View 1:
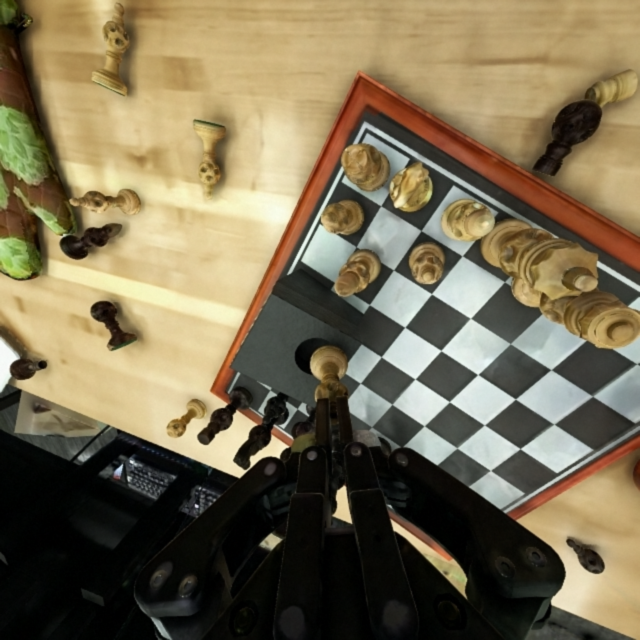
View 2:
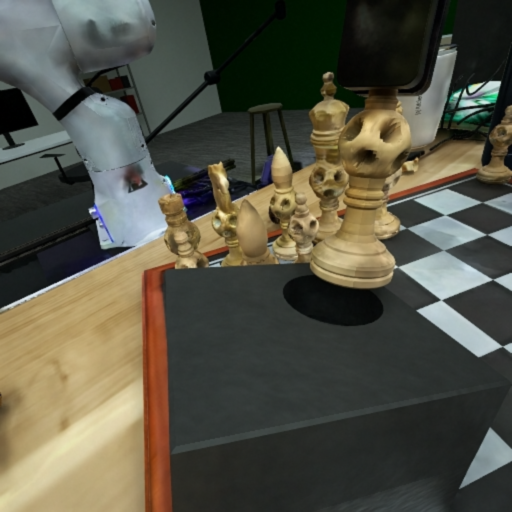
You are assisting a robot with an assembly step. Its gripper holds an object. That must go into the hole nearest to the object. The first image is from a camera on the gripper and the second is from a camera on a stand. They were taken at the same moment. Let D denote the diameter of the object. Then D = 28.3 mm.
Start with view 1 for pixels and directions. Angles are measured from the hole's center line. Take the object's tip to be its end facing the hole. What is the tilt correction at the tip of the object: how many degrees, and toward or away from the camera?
2° toward the camera

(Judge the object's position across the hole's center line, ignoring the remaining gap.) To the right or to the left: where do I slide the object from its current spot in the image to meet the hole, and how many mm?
To the left, 9.8 mm

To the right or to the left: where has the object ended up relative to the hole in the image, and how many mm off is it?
To the right, 9.8 mm
